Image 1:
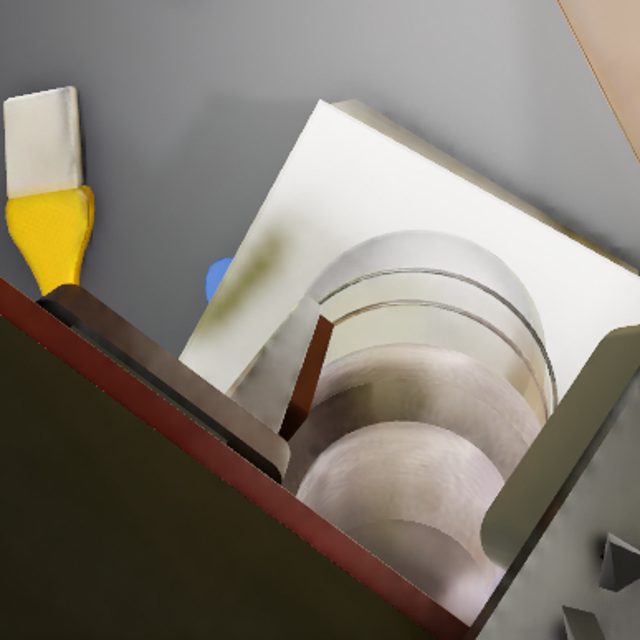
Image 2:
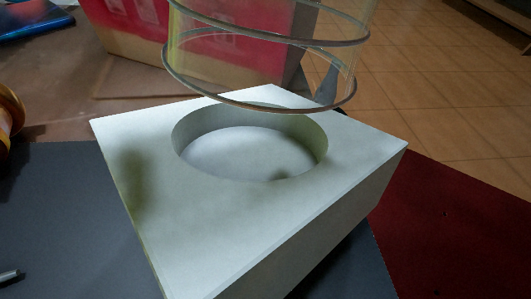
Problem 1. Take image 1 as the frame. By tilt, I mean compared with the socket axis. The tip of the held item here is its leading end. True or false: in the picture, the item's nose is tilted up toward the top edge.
True

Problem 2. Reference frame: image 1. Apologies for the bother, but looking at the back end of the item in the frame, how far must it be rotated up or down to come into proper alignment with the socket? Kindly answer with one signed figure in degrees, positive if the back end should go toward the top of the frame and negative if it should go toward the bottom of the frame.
+8°

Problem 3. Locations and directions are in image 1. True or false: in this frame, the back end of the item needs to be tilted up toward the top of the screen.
True

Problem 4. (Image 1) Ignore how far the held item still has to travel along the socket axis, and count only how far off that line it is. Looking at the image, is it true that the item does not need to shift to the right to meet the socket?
No

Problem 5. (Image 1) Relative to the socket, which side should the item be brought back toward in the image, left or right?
Right

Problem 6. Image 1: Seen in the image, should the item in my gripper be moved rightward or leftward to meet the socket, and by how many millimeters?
Rightward, 2.6 mm

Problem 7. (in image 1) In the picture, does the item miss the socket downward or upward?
It misses downward in the picture.

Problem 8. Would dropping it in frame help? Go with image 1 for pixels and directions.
No

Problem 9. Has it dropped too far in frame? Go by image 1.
Yes

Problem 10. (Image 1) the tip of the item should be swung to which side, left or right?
left

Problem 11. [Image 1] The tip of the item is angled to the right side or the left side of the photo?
It is angled to the right side.
